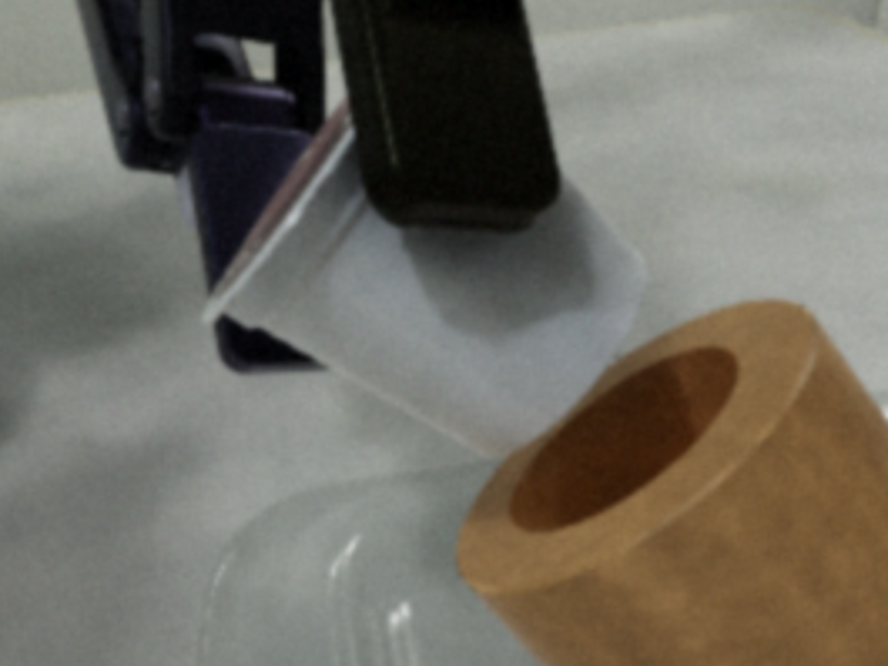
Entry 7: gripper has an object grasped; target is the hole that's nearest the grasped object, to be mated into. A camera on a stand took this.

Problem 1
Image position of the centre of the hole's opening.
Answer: [616, 437]
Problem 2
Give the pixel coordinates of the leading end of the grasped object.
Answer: [553, 353]
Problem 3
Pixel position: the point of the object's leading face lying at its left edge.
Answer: [473, 446]
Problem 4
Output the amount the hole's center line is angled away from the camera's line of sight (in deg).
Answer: 69.0
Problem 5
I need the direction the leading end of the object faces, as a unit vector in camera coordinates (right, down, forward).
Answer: [0.78, 0.53, 0.32]
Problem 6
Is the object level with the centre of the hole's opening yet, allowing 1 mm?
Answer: No
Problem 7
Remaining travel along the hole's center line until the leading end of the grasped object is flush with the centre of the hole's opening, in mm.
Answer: 17.1 mm
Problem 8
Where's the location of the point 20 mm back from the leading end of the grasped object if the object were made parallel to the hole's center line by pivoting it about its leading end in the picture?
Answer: [466, 246]
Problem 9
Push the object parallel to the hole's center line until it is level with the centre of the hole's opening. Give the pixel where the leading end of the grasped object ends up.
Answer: [622, 438]
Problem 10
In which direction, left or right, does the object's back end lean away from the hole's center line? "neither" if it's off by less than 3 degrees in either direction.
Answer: Left
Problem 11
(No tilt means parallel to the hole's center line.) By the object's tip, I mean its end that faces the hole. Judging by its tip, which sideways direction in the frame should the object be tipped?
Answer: Left
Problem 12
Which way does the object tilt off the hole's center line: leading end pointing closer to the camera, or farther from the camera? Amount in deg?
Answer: 7.5 degrees farther
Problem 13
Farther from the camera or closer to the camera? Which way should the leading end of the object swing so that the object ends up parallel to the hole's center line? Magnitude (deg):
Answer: 7.5 degrees closer
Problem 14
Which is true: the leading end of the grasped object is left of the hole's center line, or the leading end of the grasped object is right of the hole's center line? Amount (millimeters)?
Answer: 0.5 mm right
